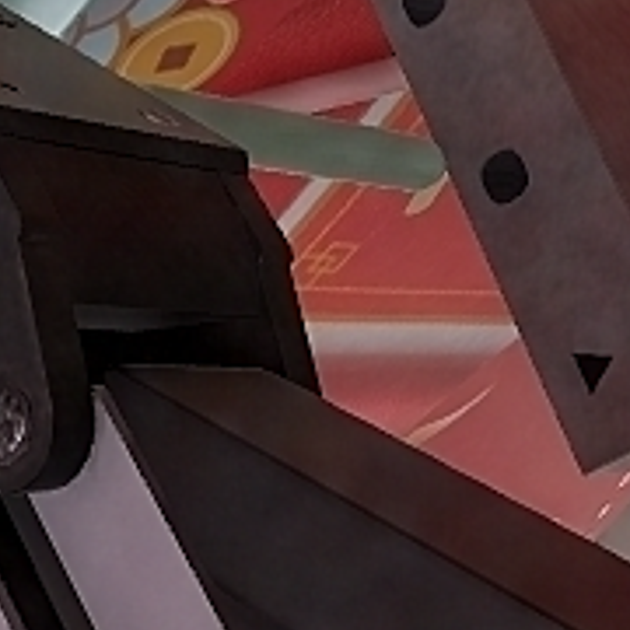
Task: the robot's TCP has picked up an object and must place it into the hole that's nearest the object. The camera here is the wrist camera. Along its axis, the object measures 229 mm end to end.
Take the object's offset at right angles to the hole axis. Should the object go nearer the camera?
No
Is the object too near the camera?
Yes
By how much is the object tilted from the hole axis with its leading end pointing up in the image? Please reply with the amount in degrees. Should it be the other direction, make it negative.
-3
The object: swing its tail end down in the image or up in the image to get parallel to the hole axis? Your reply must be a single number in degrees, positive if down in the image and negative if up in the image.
3
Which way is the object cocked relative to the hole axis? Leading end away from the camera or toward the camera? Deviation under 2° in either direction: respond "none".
none
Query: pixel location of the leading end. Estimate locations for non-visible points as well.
(430, 166)
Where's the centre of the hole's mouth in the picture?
(504, 177)
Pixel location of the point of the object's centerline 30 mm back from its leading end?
(276, 139)
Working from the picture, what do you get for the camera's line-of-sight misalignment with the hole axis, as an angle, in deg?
32°
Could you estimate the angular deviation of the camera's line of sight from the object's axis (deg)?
33°
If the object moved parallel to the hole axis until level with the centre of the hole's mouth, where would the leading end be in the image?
(523, 173)
